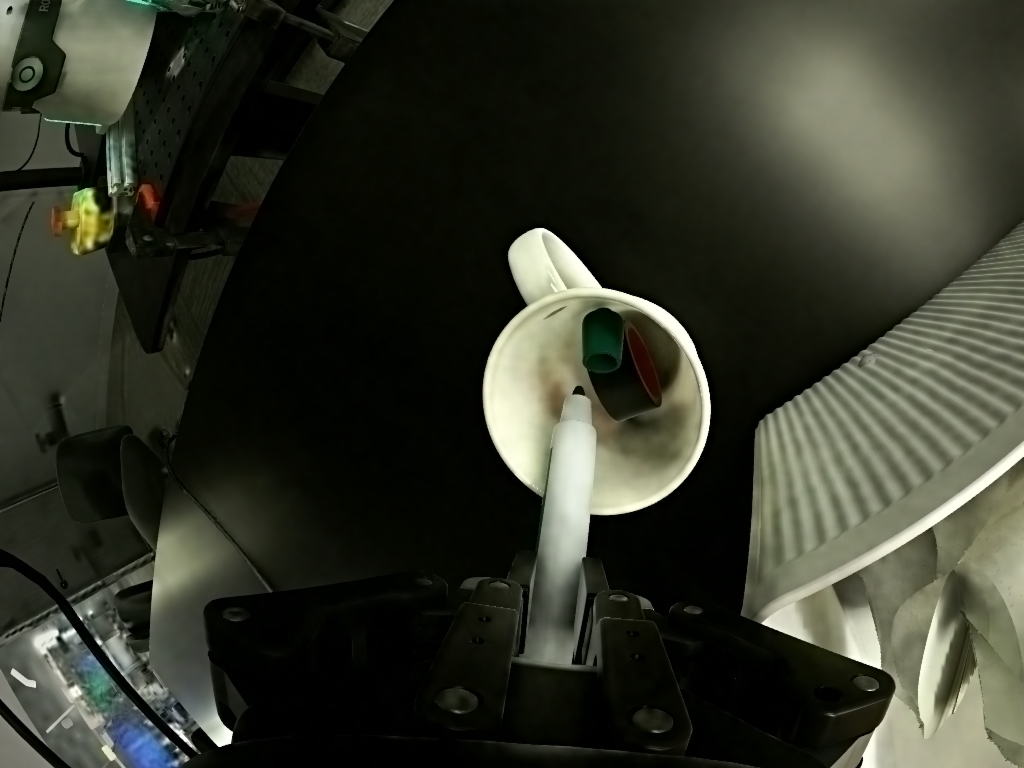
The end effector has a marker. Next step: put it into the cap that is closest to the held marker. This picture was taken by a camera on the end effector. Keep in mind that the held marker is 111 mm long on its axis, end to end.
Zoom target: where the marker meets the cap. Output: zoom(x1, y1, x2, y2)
zoom(500, 350, 660, 510)
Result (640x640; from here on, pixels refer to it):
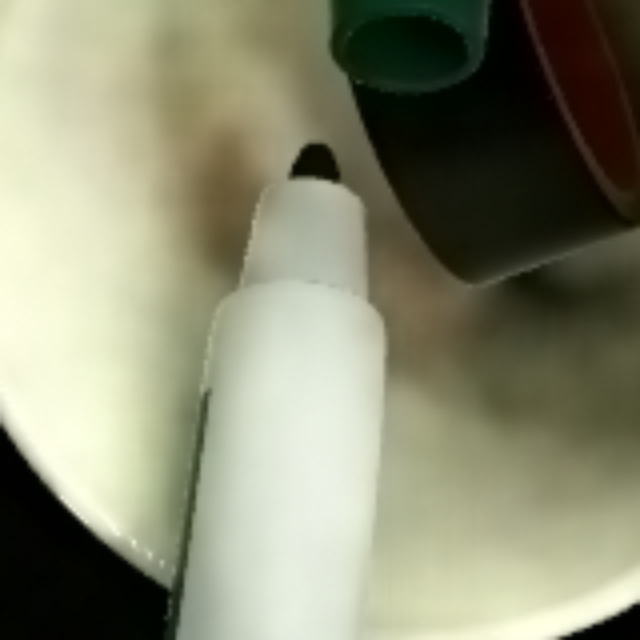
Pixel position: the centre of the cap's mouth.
(406, 52)
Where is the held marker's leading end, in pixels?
(317, 149)
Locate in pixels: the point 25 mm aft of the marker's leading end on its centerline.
(296, 358)
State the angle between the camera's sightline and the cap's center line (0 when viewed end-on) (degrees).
55
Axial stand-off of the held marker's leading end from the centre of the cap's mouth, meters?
0.0099 m
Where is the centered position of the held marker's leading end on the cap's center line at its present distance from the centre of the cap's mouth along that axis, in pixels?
(400, 130)
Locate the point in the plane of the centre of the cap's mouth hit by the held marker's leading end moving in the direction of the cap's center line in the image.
(325, 72)
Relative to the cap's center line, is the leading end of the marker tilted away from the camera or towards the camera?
Away
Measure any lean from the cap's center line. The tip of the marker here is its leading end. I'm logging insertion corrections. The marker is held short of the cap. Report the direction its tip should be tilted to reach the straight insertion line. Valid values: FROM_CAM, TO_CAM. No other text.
TO_CAM
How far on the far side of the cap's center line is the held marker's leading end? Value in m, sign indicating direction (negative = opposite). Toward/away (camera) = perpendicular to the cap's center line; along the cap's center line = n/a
+0.0052
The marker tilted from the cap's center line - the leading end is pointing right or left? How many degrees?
1° left
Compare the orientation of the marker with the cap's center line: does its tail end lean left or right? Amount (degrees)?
1° right
